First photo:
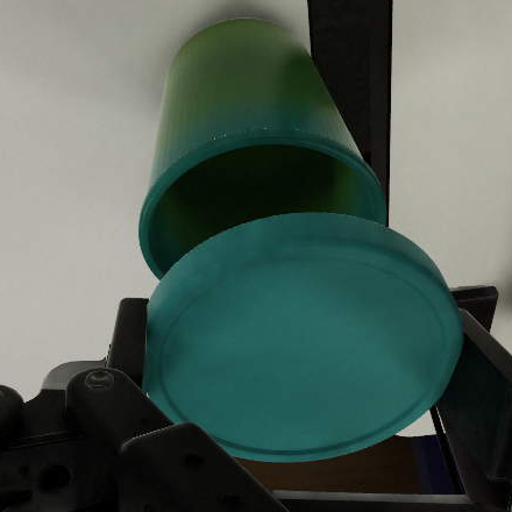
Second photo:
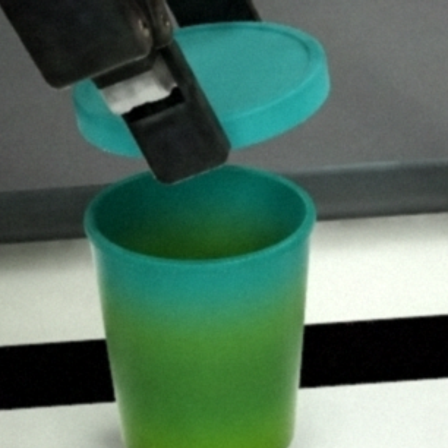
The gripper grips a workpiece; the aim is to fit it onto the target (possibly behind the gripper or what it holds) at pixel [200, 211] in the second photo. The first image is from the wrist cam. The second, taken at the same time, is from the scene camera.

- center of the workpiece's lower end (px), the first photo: (294, 336)
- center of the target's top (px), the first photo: (261, 236)
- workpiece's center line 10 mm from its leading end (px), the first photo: (300, 368)
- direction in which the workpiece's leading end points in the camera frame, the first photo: [0.00, -0.60, 0.80]
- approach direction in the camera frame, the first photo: [-0.02, -0.70, 0.72]
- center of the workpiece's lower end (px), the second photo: (204, 102)
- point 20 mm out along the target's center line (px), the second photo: (197, 148)
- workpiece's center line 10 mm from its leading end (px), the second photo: (198, 70)
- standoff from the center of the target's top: 32.2 mm
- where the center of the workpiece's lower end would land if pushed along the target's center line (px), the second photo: (207, 204)
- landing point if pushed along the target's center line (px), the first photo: (277, 241)
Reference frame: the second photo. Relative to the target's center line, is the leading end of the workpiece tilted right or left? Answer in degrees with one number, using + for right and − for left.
+8
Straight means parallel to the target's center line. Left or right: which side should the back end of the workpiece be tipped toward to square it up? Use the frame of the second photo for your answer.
Right
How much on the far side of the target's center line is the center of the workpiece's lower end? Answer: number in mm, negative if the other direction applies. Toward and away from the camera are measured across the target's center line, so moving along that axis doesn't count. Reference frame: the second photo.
+4.1
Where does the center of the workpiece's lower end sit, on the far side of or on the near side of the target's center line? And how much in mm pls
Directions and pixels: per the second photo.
4.1 mm to the far side
